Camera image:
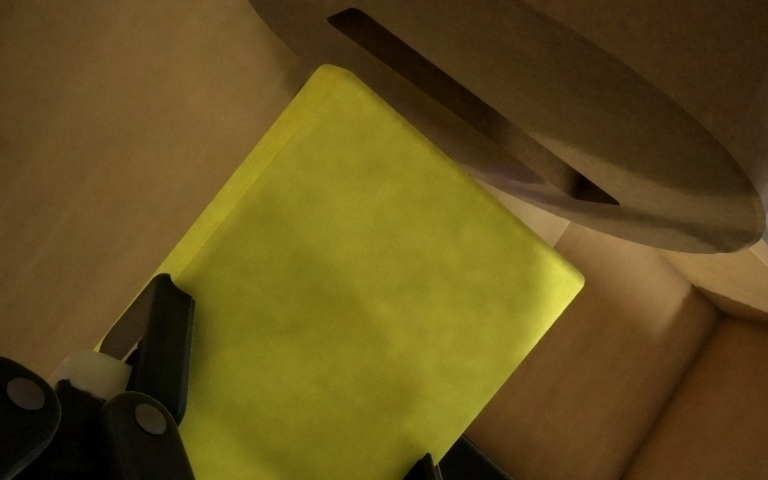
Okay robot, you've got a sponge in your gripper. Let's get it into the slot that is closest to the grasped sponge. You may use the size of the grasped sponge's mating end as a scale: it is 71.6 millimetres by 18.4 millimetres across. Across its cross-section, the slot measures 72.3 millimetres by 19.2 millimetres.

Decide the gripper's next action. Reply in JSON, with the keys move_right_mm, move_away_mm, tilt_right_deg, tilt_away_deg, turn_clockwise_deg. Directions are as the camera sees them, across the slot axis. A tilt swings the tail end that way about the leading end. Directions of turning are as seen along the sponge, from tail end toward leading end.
{"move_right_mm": -3.0, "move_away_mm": -0.2, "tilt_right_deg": 10, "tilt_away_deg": -7, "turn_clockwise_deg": -1}
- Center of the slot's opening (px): (478, 115)
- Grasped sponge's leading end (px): (463, 173)
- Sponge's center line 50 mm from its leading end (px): (311, 360)
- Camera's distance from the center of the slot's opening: 17.3 cm
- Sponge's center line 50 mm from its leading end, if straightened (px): (342, 387)
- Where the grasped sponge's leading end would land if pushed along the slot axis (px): (491, 122)
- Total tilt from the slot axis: 12°
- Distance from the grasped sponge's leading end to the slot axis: 3 mm
